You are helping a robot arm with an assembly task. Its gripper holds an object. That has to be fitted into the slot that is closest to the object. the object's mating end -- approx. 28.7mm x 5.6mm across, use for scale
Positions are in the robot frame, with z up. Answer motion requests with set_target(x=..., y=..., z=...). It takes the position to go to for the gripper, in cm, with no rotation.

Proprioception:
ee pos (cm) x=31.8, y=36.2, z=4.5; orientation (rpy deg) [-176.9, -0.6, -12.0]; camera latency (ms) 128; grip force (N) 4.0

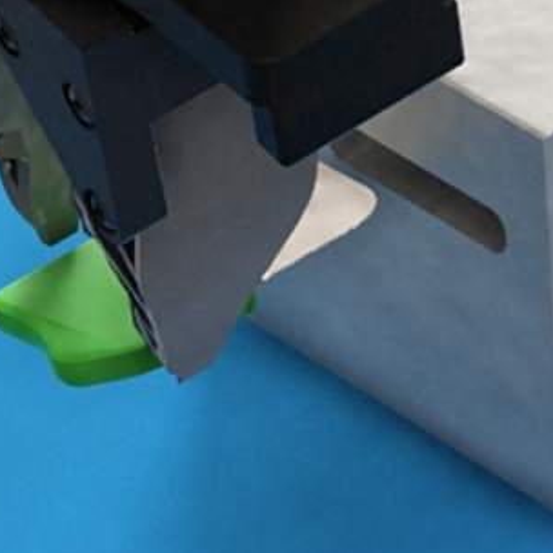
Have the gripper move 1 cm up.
set_target(x=31.8, y=36.2, z=5.5)
